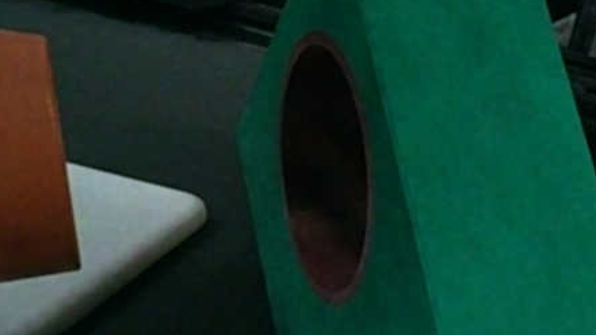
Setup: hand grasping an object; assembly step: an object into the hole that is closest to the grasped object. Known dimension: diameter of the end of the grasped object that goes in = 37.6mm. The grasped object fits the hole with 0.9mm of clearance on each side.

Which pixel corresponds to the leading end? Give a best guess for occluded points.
[65, 157]
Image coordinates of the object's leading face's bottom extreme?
[82, 270]
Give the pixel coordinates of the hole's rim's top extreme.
[309, 45]
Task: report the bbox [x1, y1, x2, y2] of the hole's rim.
[281, 44, 367, 294]
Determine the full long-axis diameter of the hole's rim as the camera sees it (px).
250
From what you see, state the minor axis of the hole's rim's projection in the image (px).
84
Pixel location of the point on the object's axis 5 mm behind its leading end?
[22, 157]
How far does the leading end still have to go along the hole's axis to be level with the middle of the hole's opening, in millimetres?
33 mm
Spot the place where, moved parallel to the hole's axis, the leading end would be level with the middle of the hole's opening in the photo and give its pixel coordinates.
[285, 156]
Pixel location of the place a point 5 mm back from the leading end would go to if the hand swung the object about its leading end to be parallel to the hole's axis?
[22, 157]
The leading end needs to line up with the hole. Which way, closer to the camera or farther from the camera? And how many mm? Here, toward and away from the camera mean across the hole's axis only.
17 mm closer
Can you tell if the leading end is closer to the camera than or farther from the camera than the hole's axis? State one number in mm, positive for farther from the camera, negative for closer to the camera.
17
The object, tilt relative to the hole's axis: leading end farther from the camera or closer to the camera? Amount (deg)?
0.9 degrees closer
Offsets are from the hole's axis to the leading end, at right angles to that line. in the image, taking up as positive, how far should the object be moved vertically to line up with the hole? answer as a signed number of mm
-3 mm
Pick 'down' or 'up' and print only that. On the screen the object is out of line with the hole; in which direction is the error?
up
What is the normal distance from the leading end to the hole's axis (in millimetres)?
17
